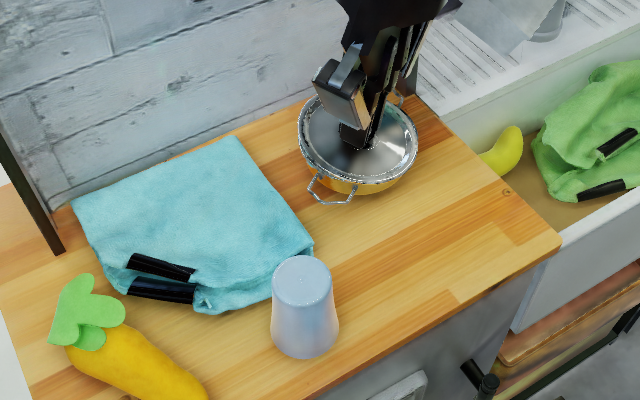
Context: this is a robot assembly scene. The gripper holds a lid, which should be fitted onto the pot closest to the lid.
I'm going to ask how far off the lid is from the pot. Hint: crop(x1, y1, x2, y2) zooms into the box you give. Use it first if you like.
crop(280, 30, 530, 280)
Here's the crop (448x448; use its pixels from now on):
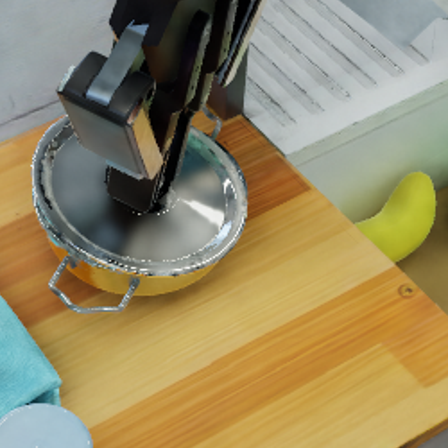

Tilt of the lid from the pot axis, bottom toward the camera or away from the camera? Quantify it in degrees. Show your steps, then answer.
Bottom at (139, 190)
10 mm back along its center line: (144, 175)
If it were straight, that would be at (139, 174)
The difference has a component of 0.5 px toward the camera
At about 1.64 px/mm, that's 0.5 / 1.64 = 0.3 mm
Its upper end leans asin(0.3 / 10) = 2° that way, so its bottom points away from the camera
So: away, 2 degrees

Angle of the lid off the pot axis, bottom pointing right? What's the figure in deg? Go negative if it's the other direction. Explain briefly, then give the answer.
Bottom at (139, 190)
10 mm back along its center line: (144, 175)
If it were straight, that would be at (139, 174)
The difference has a component of 5.1 px right
At about 2.27 px/mm, that's 5.1 / 2.27 = 2.2 mm
Its upper end leans asin(2.2 / 10) = 13° that way, so its bottom points left
So: -13

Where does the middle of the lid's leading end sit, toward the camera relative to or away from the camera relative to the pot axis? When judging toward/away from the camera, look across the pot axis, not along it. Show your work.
Bottom at (139, 190), pot at (140, 189)
Gap along the axis ≈ 11.4 mm
Pushed straight on, it lands at (138, 207)
Its miss has a component of 17.9 px toward the camera
Scale that way ≈ 1.6 px/mm
Offset = 17.9 / 1.6 = 11.2 mm
So: toward
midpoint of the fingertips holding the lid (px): (144, 184)
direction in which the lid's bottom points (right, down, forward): [-0.21, 0.56, 0.80]
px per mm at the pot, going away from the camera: 1.6
